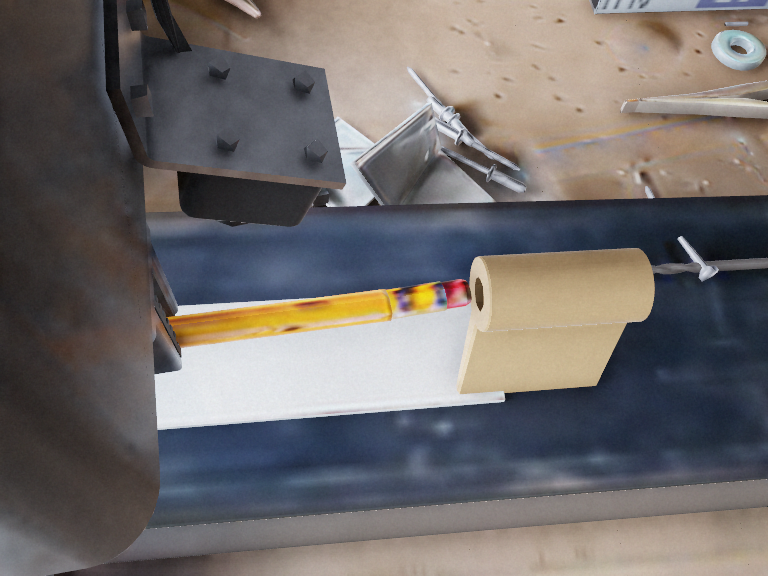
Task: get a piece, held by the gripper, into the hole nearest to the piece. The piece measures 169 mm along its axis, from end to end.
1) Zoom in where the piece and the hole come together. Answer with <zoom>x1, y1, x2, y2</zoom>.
<zoom>370, 210, 500, 340</zoom>
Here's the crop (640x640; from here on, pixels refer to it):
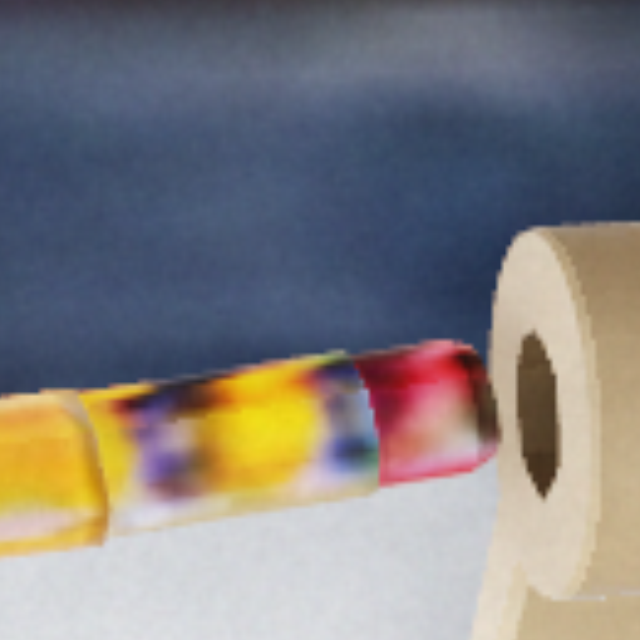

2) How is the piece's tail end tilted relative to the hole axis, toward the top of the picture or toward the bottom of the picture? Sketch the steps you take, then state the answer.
Leading end at (485, 404)
20 mm back along its center line: (136, 453)
If it were straight, that would be at (133, 424)
The difference has a component of 28.6 px toward the bottom of the picture
At about 18.13 px/mm, that's 28.6 / 18.13 = 1.6 mm
Its tail end leans asin(1.6 / 20) = 5° that way, so its leading end points toward the top of the picture
So: down

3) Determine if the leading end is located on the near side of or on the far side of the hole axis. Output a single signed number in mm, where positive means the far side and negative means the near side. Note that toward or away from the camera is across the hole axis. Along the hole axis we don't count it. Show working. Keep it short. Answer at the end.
Leading end at (485, 404), hole at (537, 414)
Gap along the axis ≈ 2.8 mm
Pushed straight in, it lands at (534, 401)
Its miss has a component of 2.3 px to the far side
Scale that way ≈ 4.76 px/mm
Offset = 2.3 / 4.76 = 0.5 mm
So: +0.5
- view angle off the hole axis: 75°
